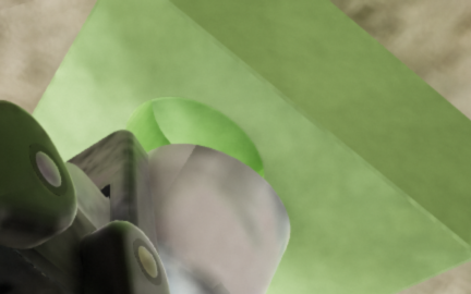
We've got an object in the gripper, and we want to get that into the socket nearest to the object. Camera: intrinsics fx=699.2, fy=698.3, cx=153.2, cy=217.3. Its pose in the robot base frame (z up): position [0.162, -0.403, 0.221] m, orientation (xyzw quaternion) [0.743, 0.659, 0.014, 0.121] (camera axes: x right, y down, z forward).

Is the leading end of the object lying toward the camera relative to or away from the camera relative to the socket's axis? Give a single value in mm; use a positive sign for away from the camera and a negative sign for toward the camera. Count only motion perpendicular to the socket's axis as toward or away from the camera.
-14.7

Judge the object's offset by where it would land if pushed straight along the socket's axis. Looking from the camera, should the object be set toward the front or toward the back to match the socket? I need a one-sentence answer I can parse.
It should be set toward the back.

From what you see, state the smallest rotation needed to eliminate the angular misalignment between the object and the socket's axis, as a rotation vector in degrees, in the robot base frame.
[0, 0, 0]

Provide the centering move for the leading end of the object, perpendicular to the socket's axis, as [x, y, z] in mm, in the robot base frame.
[4.2, -12.9, -9.7]

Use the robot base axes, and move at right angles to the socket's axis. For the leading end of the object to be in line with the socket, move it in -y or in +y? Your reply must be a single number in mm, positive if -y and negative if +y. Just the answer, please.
12.9
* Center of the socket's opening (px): (192, 158)
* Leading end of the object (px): (208, 210)
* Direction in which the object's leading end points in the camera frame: [0.43, -0.69, 0.59]
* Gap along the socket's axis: 21.6 mm
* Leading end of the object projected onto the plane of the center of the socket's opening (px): (250, 135)
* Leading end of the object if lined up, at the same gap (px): (148, 228)
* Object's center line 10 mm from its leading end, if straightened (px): (185, 250)
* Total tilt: 0.5°
